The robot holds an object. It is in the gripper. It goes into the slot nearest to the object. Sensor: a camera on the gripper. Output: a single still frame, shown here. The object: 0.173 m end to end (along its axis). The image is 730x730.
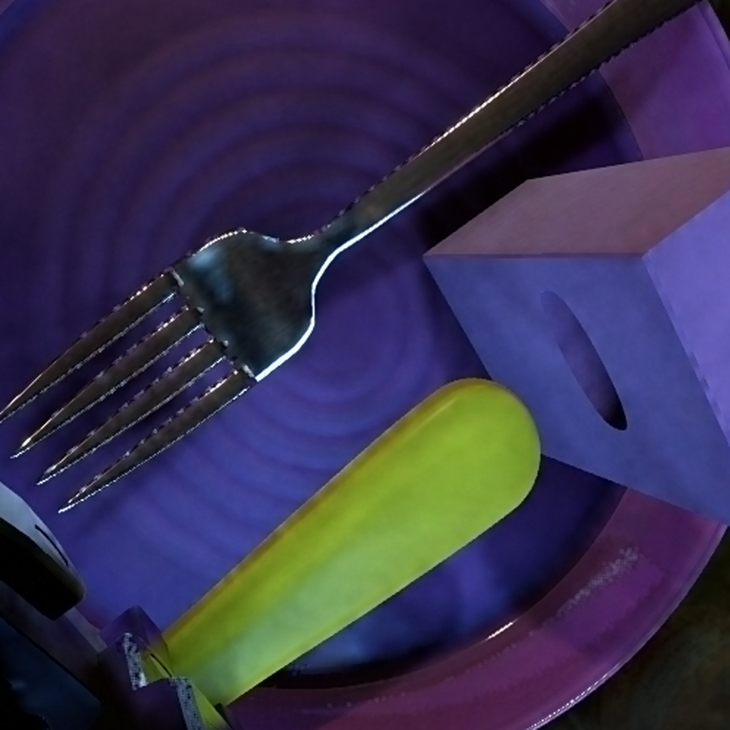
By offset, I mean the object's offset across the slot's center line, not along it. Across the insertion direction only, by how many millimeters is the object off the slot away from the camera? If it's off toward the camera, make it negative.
-5.3 mm

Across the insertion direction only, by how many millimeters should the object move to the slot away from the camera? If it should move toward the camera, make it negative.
+5.3 mm
